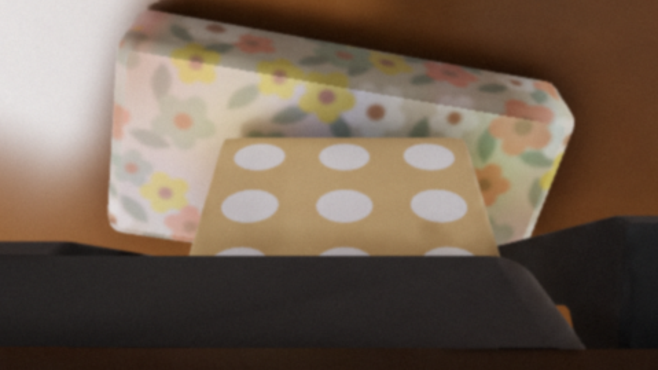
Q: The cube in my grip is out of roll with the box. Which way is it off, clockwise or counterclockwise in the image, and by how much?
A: Counterclockwise, by 11°.
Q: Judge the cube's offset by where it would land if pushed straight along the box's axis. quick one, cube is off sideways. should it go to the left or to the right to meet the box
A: to the left
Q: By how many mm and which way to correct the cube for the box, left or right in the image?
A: 2.0 mm left
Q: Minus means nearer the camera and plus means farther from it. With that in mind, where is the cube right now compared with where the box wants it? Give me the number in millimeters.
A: +12.8 mm
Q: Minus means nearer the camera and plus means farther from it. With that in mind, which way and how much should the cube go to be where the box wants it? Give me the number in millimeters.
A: -12.8 mm
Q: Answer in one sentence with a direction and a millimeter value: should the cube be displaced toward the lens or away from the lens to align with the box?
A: It should be displaced 12.8 mm toward the lens.
